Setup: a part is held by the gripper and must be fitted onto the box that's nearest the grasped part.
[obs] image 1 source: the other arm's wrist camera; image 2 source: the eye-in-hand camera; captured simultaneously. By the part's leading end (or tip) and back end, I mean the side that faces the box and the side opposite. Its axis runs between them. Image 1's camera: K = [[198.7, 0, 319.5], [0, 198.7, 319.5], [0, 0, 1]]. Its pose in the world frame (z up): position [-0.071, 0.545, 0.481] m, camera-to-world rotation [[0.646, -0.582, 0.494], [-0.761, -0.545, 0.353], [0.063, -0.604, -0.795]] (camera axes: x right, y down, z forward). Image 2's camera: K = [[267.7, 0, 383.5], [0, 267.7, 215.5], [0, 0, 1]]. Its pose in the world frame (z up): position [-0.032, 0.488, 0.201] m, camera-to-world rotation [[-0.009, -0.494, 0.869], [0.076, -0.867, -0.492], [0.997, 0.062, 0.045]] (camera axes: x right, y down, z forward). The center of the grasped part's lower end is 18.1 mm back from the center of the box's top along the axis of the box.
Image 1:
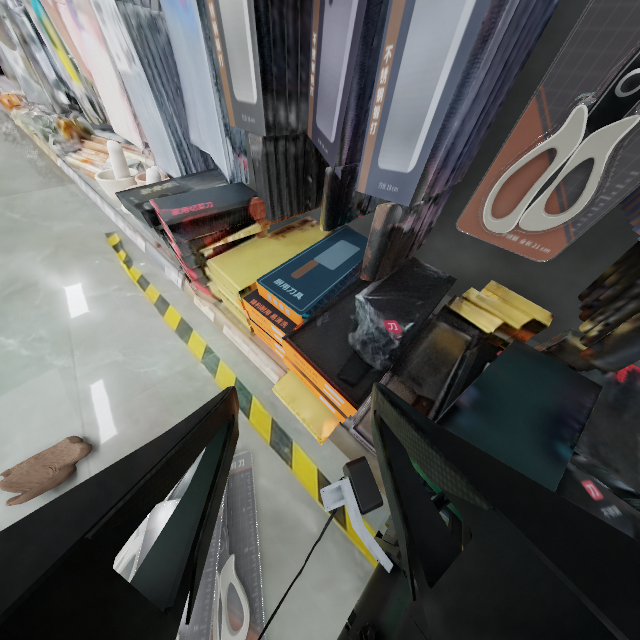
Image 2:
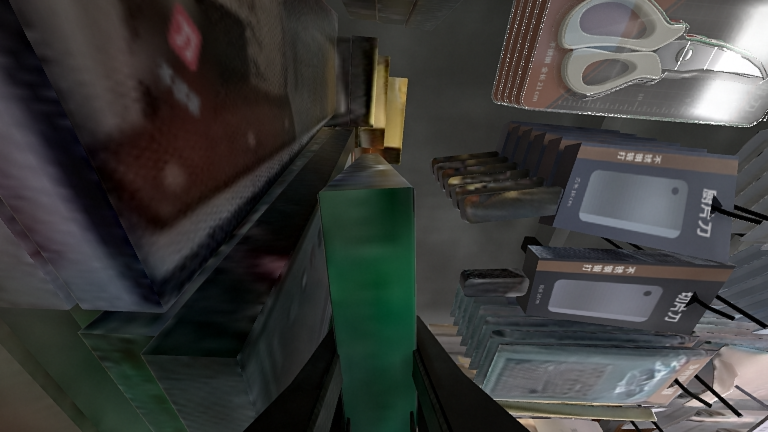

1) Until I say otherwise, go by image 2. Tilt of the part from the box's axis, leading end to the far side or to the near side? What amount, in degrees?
1° to the far side

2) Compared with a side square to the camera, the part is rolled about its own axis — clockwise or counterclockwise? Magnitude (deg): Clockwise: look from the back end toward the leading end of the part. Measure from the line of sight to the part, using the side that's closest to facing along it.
17° counterclockwise

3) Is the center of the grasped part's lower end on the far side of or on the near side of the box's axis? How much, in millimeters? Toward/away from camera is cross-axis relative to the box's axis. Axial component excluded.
2 mm to the near side

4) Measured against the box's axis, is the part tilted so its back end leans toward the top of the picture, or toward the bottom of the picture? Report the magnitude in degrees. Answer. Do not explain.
7° up

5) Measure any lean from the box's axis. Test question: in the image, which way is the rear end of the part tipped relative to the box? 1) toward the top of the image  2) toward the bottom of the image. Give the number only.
1

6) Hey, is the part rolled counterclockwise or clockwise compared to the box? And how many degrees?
13° clockwise
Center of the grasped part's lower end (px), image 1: (505, 420)
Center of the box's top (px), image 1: (496, 422)
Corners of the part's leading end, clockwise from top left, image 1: (509, 344), (589, 393), (499, 572), (402, 454)
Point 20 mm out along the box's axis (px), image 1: (507, 420)
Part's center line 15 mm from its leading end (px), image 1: (513, 417)
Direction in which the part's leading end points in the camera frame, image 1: [-0.01, 0.69, 0.73]
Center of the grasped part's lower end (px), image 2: (360, 229)
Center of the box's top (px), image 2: (338, 228)
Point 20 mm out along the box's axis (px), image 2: (362, 230)
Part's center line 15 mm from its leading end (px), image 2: (378, 228)
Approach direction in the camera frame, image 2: [-1.00, -0.06, -0.05]
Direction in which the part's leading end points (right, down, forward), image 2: [-1.00, 0.06, -0.03]
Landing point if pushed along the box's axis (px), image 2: (338, 228)
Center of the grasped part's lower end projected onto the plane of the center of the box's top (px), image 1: (495, 423)
